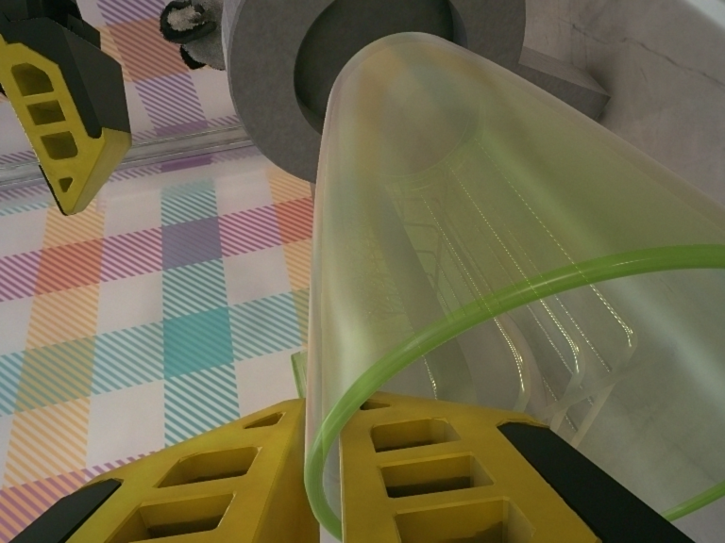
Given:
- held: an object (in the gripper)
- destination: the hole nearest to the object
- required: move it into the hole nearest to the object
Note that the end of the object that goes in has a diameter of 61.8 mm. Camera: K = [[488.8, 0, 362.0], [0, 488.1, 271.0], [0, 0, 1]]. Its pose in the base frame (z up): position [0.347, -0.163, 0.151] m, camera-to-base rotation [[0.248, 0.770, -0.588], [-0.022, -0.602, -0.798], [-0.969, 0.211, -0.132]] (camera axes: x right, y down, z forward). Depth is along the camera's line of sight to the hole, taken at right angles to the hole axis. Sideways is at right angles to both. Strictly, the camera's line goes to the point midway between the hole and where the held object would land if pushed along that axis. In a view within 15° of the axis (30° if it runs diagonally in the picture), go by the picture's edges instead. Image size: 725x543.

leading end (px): (403, 114)
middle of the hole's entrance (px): (382, 75)
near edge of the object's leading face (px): (367, 43)
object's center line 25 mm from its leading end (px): (418, 143)
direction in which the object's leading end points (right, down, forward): [-0.13, -0.64, 0.76]
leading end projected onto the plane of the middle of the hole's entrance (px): (397, 101)
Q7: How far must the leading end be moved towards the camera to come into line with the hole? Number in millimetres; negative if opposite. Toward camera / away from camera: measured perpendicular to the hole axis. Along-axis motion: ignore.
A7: 13
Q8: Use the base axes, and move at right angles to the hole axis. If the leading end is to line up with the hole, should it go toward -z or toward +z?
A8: +z
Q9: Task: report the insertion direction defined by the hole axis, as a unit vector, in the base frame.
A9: [-1.00, 0.00, 0.00]
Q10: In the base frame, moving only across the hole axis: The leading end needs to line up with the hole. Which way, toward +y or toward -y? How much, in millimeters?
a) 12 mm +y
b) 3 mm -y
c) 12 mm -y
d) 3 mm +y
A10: a
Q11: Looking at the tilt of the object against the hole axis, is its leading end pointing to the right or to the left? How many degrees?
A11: 0 degrees
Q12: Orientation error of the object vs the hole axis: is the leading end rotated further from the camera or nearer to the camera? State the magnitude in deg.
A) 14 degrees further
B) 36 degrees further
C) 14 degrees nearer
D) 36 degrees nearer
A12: A
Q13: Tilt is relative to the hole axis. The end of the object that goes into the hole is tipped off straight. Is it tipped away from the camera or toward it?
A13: away
